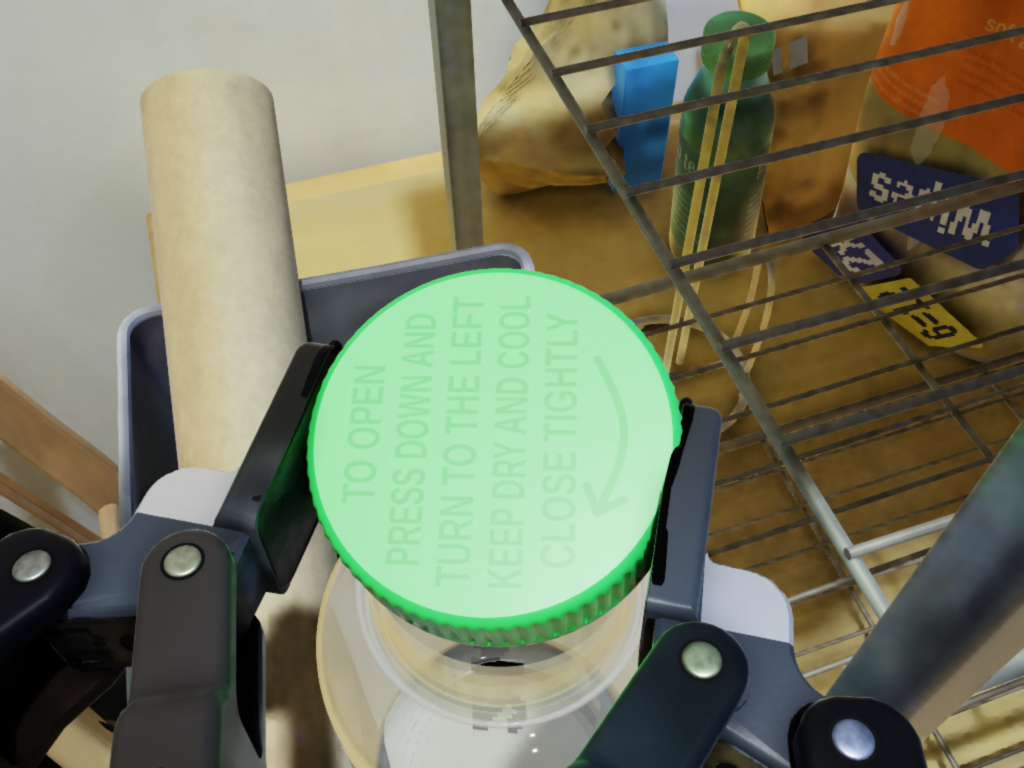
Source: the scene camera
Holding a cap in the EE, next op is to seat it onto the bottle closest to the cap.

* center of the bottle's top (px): (502,535)
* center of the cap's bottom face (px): (501,464)
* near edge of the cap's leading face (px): (512,647)
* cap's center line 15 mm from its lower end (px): (491,437)
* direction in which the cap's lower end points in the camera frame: [0.09, 0.36, 0.93]
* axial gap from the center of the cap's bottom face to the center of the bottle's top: 14.0 mm
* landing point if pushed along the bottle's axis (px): (503,506)
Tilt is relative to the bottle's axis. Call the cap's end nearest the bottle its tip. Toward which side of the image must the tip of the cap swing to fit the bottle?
Left
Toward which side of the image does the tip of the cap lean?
Right
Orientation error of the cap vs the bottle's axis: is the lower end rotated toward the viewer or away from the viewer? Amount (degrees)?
away, 16 degrees
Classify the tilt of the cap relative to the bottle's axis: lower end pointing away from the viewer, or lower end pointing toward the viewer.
away
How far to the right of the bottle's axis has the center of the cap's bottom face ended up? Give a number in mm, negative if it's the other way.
+0.3
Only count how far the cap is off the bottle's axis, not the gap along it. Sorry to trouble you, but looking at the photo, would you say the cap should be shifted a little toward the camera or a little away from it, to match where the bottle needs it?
toward
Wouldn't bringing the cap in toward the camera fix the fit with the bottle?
Yes
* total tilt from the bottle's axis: 17 degrees
